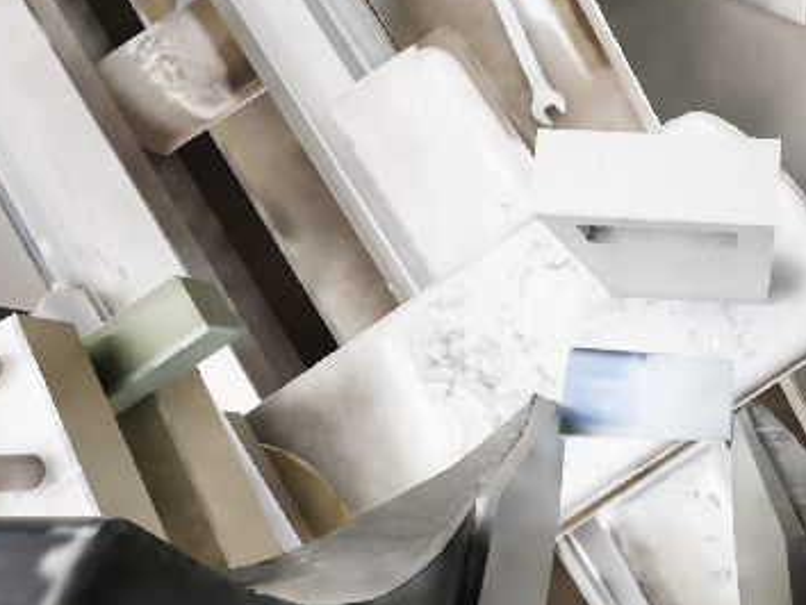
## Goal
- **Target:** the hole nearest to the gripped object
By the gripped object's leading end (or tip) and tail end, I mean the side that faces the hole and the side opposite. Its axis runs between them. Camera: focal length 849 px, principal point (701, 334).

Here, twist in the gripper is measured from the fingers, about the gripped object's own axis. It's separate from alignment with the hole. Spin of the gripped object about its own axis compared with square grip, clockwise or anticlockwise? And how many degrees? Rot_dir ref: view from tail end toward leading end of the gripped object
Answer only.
clockwise, 1°
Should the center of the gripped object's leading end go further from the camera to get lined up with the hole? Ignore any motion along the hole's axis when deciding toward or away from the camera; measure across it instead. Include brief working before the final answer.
Leading end at (650, 354), hole at (659, 238)
Gap along the axis ≈ 23.6 mm
Pushed straight in, it lands at (660, 223)
Its miss has a component of 14.3 px nearer to the camera
Scale that way ≈ 1.26 px/mm
Offset = 14.3 / 1.26 = 11.3 mm
So: yes
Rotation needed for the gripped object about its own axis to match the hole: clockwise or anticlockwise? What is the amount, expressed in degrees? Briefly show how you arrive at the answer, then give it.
Across its leading end, its midline runs from (568, 347) to (731, 360)
Matched to the hole, that would run from (570, 348) to (732, 359)
So it's rolled about 7° clockwise
So: anticlockwise, 7°
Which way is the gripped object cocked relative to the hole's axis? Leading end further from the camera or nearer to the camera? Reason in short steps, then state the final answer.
If it were straight, the gripped object would be seen about 85° from end-on
It's seen about 86° from end-on
Its tail end leans 86 - 85 = 1° further from the camera, so its leading end points nearer to the camera
So: nearer
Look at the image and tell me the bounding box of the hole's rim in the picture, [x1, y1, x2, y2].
[574, 224, 739, 250]
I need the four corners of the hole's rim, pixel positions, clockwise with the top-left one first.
(574, 224), (738, 232), (739, 250), (589, 242)
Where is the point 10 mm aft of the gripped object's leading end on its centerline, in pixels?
(646, 411)
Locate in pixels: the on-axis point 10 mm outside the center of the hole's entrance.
(656, 289)
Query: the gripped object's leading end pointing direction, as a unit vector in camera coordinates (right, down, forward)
[0.07, -0.99, 0.09]
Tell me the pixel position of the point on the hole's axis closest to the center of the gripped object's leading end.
(650, 359)
